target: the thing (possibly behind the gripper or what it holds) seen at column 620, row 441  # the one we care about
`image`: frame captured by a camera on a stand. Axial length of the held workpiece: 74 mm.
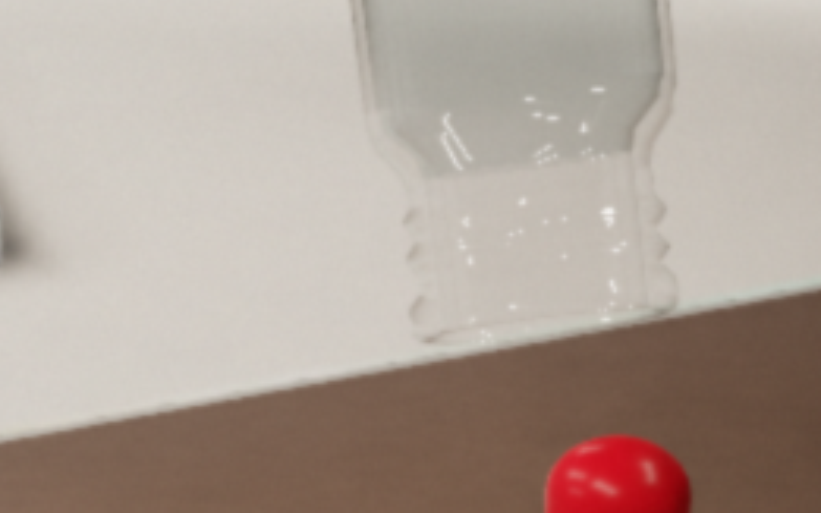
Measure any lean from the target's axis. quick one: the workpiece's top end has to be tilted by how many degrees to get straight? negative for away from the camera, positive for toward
+12°
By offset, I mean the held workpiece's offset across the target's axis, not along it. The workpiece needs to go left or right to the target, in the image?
Right
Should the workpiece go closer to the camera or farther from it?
Farther
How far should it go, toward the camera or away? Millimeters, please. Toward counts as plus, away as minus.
-2.8 mm
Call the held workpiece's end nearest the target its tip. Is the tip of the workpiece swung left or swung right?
It's swung right.
